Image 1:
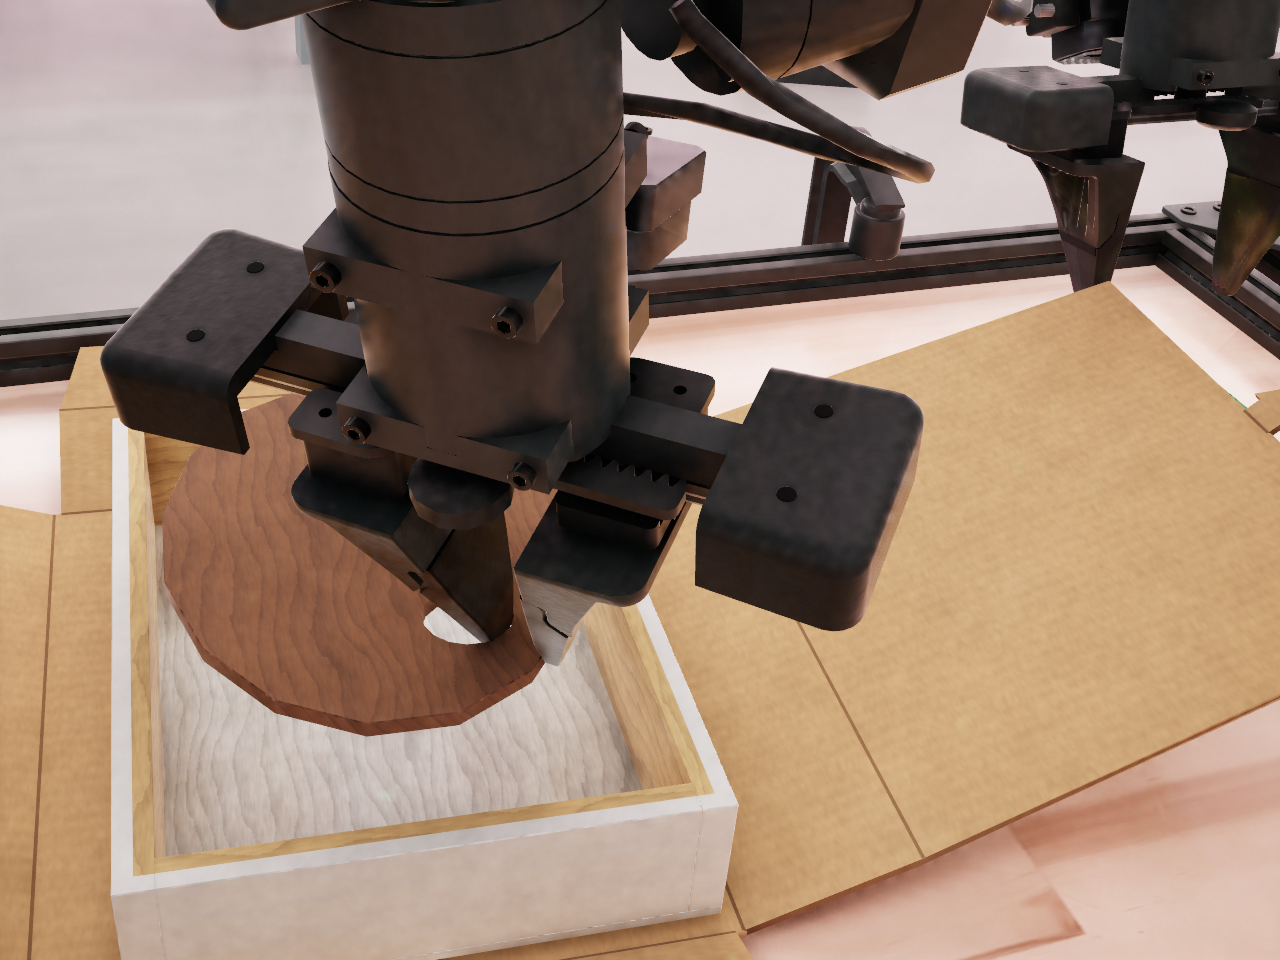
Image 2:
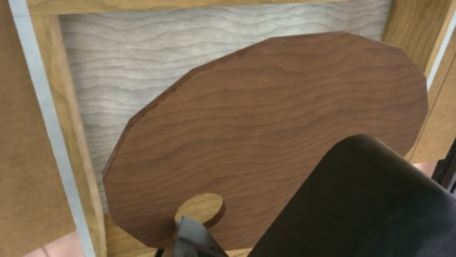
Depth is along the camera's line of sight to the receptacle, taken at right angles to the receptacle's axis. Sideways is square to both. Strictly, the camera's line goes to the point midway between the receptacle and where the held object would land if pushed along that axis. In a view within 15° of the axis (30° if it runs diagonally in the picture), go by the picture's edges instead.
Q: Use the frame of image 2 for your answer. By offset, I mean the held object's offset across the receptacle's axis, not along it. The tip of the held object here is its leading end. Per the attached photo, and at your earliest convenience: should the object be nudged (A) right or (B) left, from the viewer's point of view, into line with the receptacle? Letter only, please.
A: A
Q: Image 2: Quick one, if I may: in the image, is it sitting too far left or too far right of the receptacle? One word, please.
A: left
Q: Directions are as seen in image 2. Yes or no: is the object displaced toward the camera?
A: Yes
